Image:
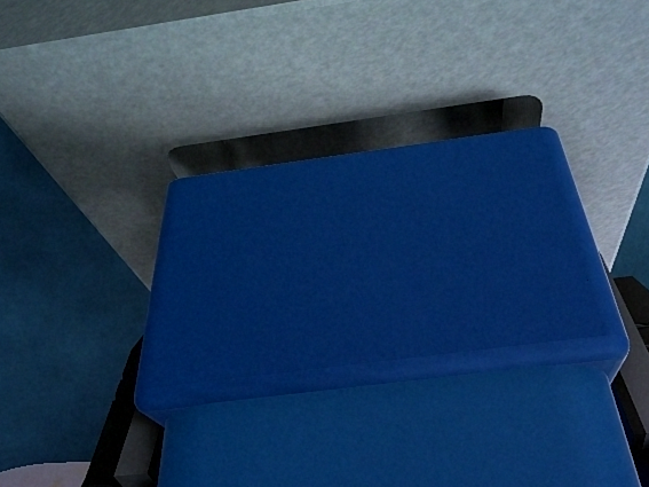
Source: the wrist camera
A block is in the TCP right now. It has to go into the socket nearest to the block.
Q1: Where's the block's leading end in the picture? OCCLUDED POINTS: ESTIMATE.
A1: [379, 255]
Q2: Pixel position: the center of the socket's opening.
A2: [373, 232]
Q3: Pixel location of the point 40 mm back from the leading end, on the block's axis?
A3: [398, 461]
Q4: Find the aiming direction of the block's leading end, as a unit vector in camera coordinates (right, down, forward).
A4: [-0.06, -0.81, 0.58]
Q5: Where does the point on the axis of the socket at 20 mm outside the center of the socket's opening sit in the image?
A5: [380, 314]
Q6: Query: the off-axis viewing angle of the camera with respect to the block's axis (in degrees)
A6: 59 deg
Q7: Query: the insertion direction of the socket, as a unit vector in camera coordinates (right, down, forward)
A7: [-0.06, -0.79, 0.61]
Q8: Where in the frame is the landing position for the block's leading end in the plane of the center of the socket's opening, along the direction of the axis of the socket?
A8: [376, 220]
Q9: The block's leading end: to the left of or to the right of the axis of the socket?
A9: right
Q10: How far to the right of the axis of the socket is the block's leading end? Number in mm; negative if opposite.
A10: 1
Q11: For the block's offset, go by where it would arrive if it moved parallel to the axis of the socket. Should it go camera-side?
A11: No.
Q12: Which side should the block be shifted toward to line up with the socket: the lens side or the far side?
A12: the far side
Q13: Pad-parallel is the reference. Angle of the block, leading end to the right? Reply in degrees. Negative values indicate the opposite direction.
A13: -1
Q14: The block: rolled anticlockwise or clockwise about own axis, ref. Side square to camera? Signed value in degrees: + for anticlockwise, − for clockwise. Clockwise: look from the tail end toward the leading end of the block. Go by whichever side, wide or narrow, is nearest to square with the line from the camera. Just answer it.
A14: 4
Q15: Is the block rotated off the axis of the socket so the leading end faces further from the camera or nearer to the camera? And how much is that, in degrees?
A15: nearer, 2 deg
